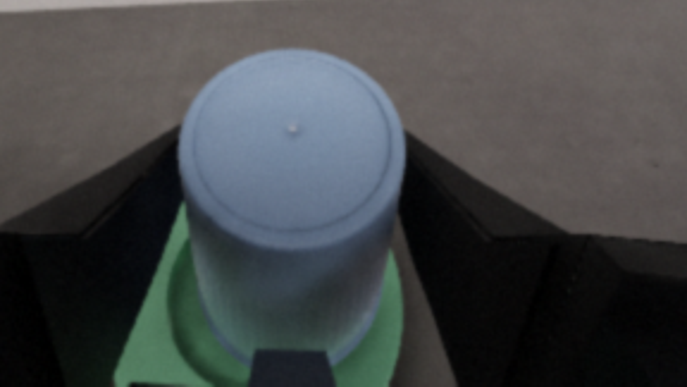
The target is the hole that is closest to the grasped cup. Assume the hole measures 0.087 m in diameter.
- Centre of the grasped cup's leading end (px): (290, 255)
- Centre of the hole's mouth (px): (260, 274)
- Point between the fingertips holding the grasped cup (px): (292, 135)
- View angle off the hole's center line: 26.1°
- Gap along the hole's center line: 16.5 mm
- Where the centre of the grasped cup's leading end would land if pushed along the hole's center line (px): (290, 273)

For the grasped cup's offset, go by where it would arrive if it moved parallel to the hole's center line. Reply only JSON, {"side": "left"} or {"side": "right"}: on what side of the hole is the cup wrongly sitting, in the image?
{"side": "right"}

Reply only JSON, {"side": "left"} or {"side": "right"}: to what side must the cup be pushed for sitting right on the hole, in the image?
{"side": "left"}

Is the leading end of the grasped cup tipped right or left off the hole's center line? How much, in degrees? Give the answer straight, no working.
Right, 0.8°

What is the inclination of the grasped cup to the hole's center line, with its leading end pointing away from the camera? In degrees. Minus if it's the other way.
12.5
